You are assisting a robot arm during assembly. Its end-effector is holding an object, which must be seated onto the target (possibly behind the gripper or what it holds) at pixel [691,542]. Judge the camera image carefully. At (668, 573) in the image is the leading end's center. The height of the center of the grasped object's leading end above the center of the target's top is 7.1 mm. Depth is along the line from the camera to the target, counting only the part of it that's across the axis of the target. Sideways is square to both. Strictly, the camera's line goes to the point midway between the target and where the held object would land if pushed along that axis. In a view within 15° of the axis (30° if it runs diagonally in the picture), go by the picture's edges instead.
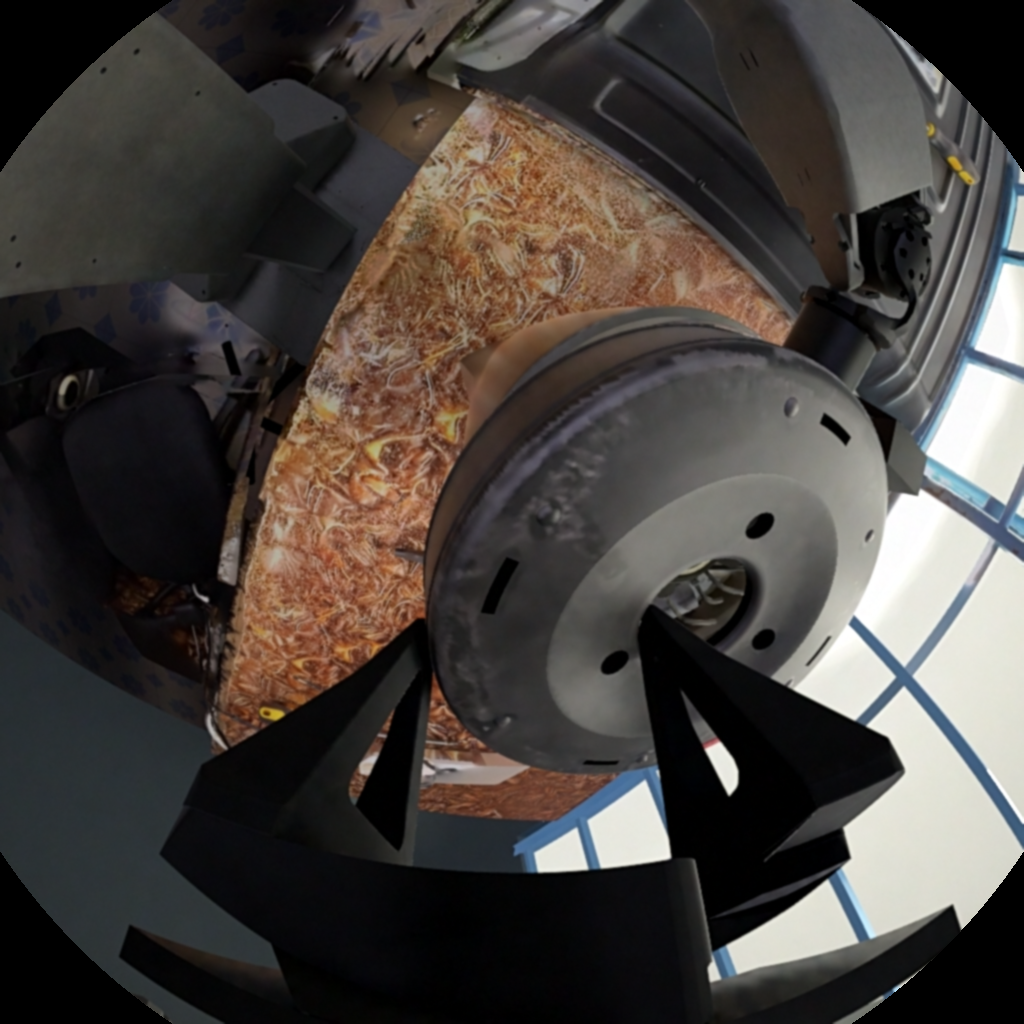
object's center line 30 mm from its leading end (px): (712, 634)
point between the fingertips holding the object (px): (535, 630)
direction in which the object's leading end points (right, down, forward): [-0.13, -0.44, 0.89]
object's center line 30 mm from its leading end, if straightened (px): (713, 635)
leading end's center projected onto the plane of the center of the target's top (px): (659, 561)
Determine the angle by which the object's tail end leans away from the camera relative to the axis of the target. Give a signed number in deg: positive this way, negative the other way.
-1.2
